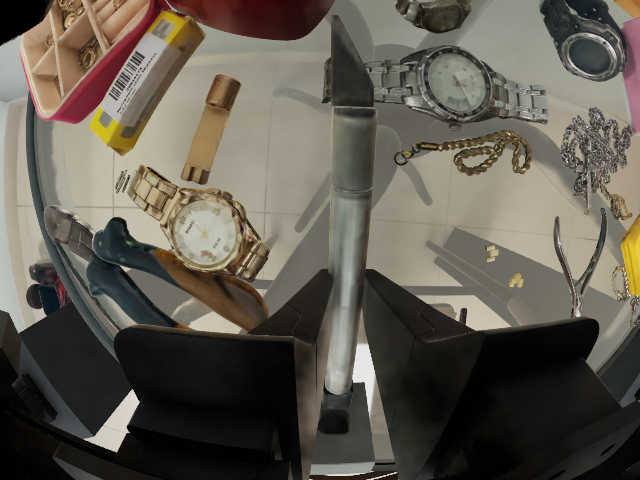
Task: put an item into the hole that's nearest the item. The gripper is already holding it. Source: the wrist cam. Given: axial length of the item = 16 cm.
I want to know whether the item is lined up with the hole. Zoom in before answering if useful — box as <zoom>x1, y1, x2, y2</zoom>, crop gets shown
<zoom>230, 330, 380, 480</zoom>
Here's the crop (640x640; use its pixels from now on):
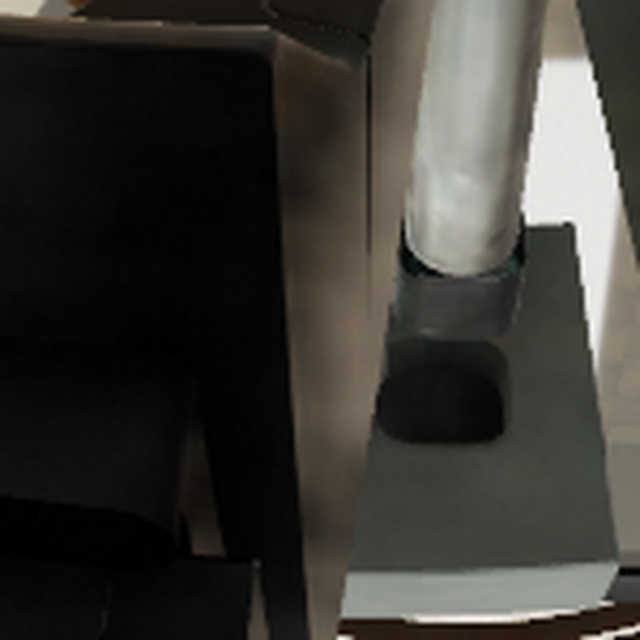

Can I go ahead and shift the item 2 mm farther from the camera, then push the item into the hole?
Not yet. That move goes the wrong way. Shift the item 2 mm closer to the camera. Then guide it straight in.
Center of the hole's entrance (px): (443, 390)
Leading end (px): (455, 297)
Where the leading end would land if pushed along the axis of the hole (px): (445, 375)
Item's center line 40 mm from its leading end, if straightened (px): (480, 89)
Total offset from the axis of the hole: 2 mm
